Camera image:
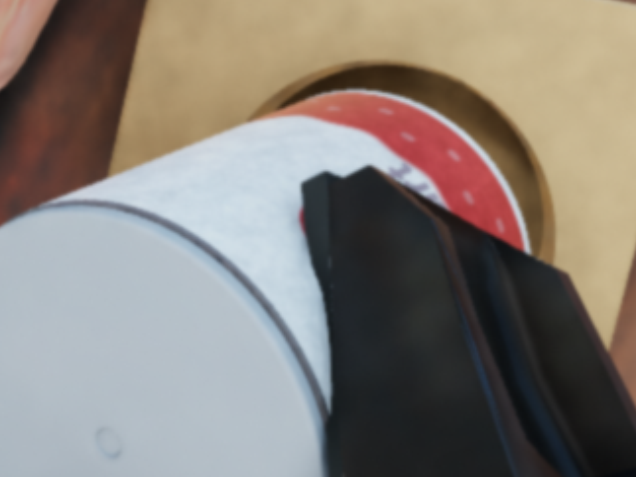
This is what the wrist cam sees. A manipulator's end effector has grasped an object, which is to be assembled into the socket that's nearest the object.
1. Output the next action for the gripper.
Swing the object's back end 20° right and 11° up in the image, pivoting on its leading end. Then push it straight in.
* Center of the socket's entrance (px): (376, 234)
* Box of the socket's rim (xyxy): [206, 60, 555, 406]
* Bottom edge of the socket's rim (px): (375, 406)
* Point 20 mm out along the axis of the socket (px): (367, 251)
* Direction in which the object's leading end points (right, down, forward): [0.50, -0.23, 0.83]
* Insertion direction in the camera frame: [0.17, -0.05, 0.98]
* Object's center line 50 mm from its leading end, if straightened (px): (339, 316)
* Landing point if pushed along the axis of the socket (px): (376, 241)
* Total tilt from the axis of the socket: 23°
